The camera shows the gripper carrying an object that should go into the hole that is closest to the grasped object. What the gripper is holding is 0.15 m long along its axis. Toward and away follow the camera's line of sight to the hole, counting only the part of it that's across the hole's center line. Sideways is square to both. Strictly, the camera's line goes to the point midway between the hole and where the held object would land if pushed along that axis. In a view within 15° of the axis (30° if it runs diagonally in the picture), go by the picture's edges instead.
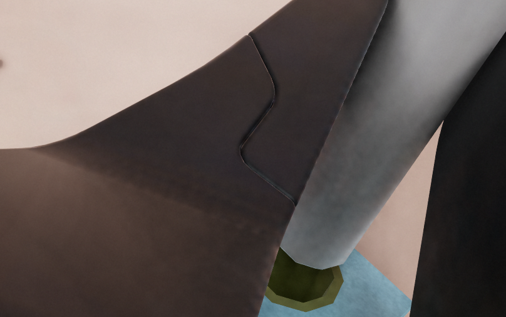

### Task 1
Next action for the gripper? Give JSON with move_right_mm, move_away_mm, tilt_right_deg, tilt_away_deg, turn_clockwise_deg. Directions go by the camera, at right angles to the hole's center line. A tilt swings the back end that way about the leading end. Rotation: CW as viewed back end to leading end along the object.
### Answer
{"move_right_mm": -0.1, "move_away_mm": -2.8, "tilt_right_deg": -1, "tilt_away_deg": 1, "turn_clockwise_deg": 0}
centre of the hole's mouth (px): (294, 265)
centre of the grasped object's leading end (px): (307, 242)
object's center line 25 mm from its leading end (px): (361, 151)
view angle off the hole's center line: 43 degrees
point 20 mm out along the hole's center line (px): (332, 198)
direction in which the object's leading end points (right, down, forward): [-0.36, 0.62, 0.70]
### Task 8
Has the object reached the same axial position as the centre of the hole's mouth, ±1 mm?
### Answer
no
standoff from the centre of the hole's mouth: 5.0 mm
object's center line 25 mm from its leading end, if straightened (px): (360, 149)
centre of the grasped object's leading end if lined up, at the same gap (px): (302, 250)
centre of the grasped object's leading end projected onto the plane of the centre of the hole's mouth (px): (299, 257)
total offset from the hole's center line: 2.8 mm
